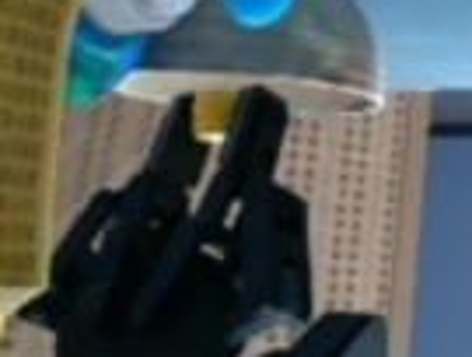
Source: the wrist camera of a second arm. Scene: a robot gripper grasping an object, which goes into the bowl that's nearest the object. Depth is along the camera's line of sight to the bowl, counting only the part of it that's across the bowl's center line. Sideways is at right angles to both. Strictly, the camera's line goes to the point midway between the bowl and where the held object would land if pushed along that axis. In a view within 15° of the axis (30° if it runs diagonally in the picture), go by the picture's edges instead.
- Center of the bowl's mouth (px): [246, 95]
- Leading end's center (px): [235, 96]
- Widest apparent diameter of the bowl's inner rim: 274 px
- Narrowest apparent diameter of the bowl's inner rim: 36 px
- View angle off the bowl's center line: 82°
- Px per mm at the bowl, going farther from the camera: 0.3
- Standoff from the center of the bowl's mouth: 1.4 mm
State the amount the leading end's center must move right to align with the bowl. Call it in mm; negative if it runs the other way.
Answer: +4.7
